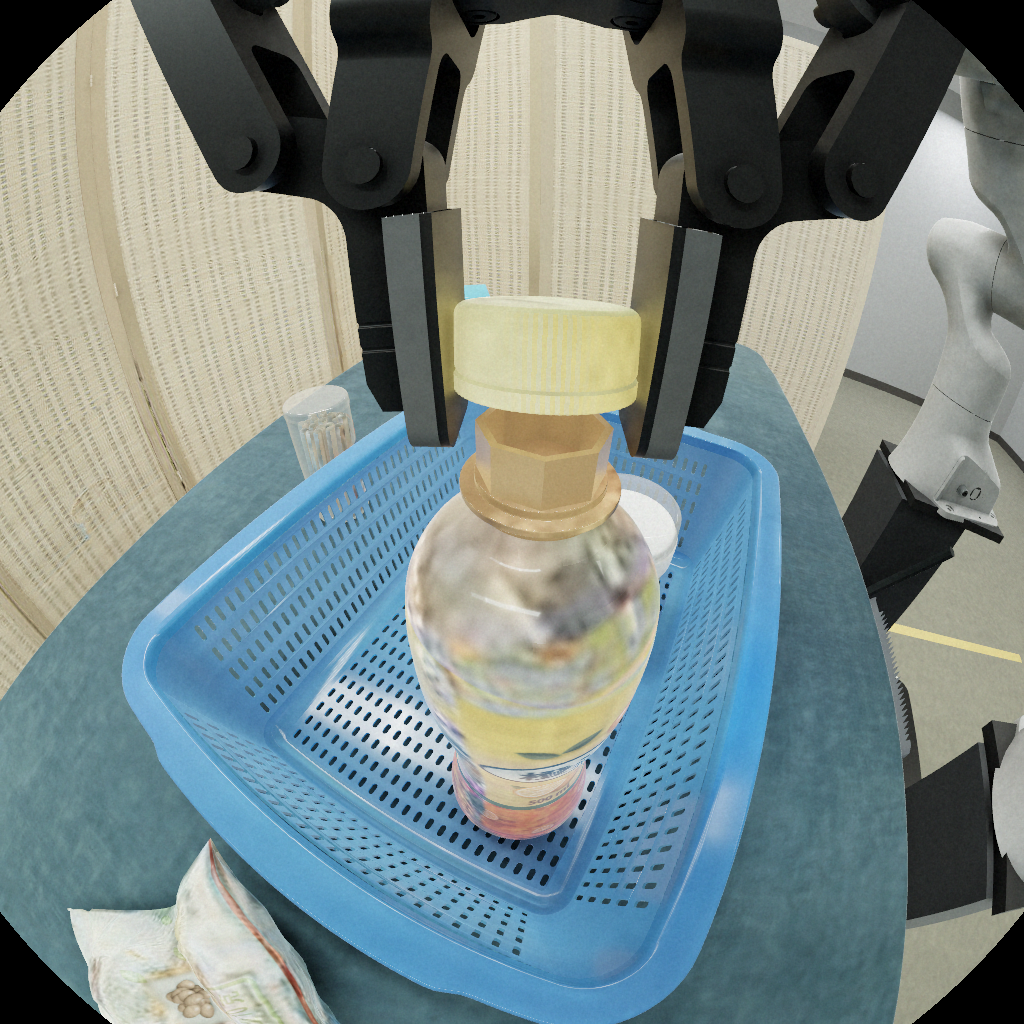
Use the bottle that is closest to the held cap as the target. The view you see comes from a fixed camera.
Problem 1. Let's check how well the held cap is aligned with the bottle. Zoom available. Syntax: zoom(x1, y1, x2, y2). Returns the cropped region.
zoom(450, 250, 750, 550)
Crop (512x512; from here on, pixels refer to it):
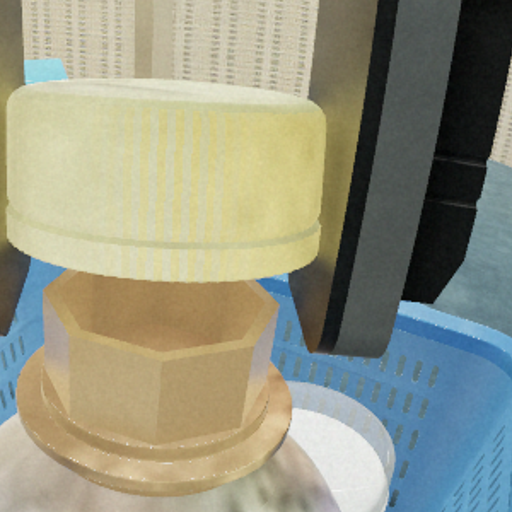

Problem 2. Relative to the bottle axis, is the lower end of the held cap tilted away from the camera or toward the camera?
toward

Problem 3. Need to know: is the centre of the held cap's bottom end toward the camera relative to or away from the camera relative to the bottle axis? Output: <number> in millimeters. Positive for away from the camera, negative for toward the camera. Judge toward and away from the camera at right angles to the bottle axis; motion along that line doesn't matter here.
-1.9

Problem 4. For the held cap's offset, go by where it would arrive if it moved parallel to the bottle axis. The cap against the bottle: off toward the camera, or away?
toward the camera

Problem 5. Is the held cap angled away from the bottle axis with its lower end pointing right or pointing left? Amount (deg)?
right, 1°

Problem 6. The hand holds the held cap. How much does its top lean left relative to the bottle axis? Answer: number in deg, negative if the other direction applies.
1

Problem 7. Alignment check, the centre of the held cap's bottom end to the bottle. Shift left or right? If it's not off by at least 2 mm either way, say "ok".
ok

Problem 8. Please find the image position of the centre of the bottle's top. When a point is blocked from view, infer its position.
(161, 295)

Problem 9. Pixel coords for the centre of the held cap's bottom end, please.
(162, 232)

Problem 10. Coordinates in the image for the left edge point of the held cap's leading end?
(9, 226)

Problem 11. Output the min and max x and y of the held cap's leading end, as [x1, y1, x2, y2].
[6, 198, 317, 283]

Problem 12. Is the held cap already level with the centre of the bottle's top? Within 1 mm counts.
no

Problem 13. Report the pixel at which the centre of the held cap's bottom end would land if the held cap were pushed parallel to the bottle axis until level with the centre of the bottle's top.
(157, 304)

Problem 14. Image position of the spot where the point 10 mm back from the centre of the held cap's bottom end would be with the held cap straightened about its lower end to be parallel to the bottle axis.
(169, 136)

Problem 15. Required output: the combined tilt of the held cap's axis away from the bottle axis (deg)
9°

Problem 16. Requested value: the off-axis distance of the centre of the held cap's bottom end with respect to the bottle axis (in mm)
2.0 mm
